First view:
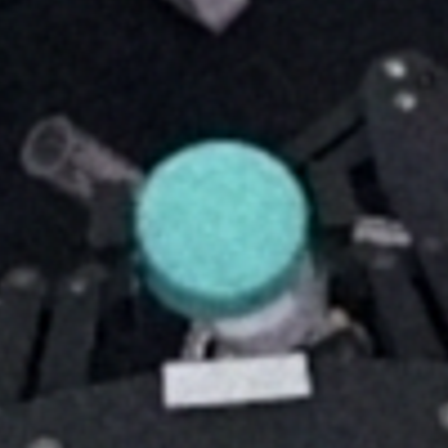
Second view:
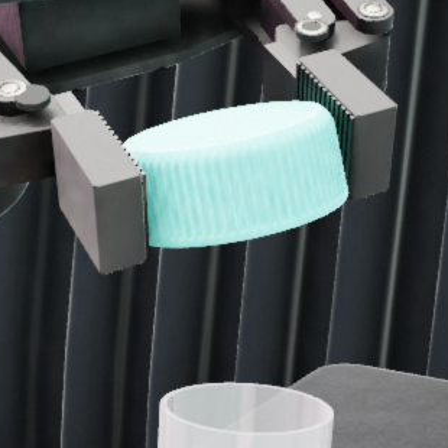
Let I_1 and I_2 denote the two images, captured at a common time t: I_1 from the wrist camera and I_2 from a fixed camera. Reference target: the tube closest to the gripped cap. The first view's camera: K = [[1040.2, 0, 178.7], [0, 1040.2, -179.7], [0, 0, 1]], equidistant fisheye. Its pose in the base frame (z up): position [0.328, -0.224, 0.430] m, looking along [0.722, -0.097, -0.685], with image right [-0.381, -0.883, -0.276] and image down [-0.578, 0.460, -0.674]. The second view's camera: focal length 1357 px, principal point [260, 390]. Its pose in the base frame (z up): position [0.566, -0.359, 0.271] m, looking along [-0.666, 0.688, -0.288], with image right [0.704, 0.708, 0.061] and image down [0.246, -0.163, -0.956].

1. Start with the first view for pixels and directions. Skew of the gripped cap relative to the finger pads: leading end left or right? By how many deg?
Right, 1.3 degrees
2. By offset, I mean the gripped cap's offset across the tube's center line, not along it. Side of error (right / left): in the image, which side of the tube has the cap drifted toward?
Right
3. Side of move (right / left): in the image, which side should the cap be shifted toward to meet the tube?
Left
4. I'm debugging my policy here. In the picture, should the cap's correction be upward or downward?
Upward
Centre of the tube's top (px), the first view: [243, 281]
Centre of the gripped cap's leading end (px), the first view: [220, 241]
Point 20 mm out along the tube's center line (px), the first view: [221, 252]
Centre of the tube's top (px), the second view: [247, 406]
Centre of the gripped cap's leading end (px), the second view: [239, 213]
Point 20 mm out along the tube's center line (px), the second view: [254, 285]
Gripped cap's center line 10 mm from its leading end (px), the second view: [227, 150]
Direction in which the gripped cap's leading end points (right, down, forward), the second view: [0.18, 0.92, 0.35]
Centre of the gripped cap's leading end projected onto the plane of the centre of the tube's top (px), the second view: [228, 404]
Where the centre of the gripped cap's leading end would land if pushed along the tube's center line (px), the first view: [254, 287]
